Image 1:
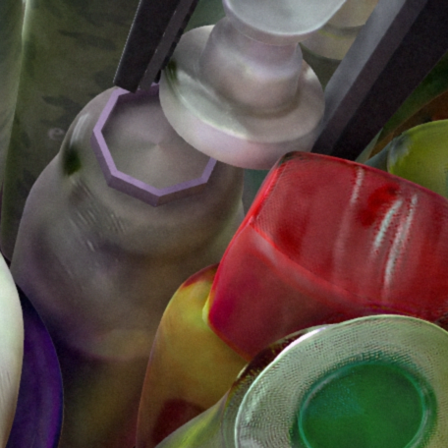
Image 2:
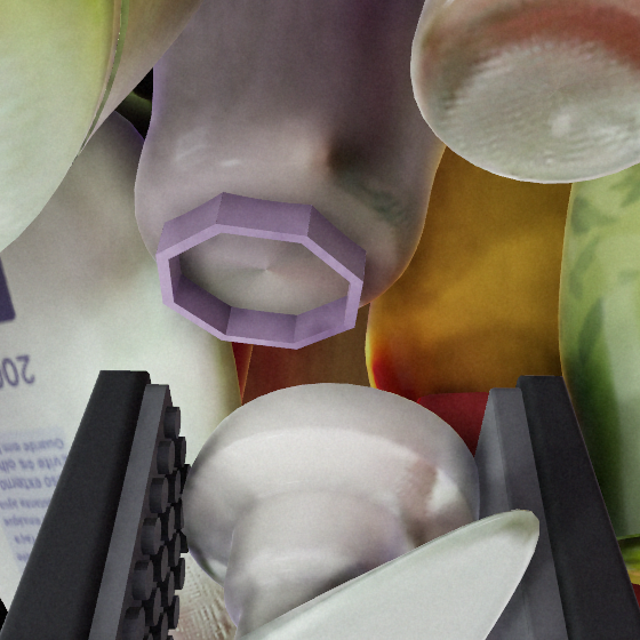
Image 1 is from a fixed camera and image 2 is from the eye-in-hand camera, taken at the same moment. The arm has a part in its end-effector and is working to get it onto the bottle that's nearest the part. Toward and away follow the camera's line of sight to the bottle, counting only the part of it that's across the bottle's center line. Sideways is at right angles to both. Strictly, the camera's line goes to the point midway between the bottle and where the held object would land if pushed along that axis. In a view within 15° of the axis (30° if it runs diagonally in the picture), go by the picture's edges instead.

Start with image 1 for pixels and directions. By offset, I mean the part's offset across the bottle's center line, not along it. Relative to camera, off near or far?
Near

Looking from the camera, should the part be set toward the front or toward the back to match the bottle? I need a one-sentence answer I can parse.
It should be set toward the back.

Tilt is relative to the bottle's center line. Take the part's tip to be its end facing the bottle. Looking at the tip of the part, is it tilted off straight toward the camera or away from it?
Toward

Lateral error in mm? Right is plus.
12 mm

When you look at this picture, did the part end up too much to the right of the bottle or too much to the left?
right
